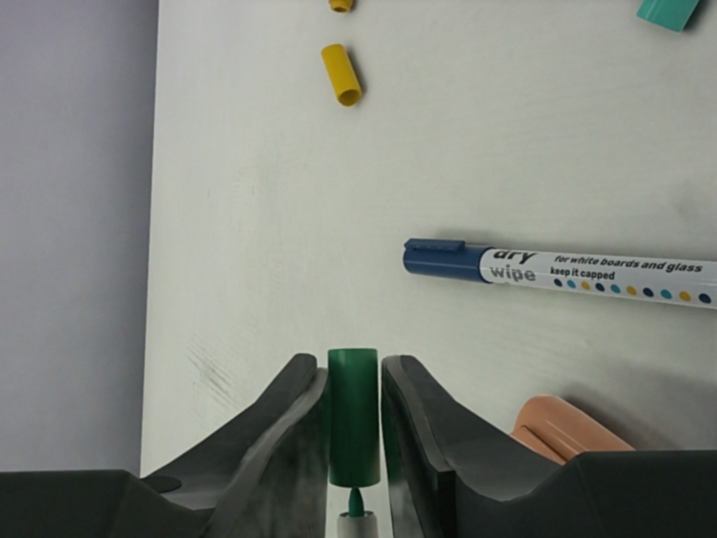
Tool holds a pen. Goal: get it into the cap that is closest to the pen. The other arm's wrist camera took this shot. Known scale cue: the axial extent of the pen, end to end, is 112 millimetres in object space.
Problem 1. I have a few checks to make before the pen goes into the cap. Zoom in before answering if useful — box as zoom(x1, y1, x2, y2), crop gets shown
zoom(310, 438, 410, 538)
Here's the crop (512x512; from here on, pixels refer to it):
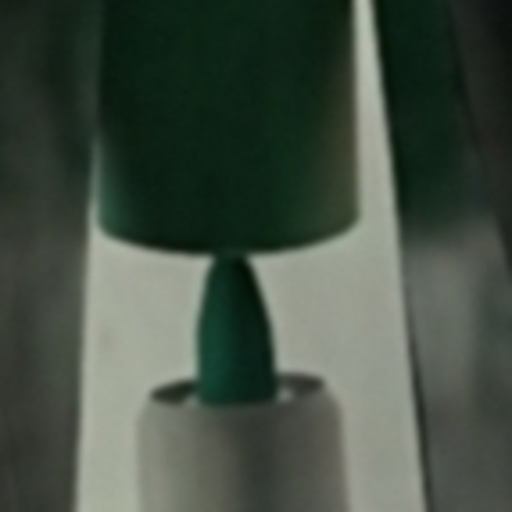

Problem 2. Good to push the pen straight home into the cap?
No. Swing the pen's rear end 3° left and 2° away from the camera, pivoting on its leading end. Then guide it straight in.

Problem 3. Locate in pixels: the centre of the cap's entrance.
[228, 232]

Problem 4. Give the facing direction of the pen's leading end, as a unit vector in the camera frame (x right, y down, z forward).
[-0.06, -0.98, 0.20]

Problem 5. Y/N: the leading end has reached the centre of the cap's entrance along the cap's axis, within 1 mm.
yes

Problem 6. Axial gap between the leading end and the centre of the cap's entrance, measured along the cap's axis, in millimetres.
0.7 mm

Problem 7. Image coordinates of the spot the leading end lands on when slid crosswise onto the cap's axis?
[229, 247]

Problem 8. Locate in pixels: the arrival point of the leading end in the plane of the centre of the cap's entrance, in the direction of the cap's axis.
[229, 231]

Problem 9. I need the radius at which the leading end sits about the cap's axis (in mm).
0.2 mm
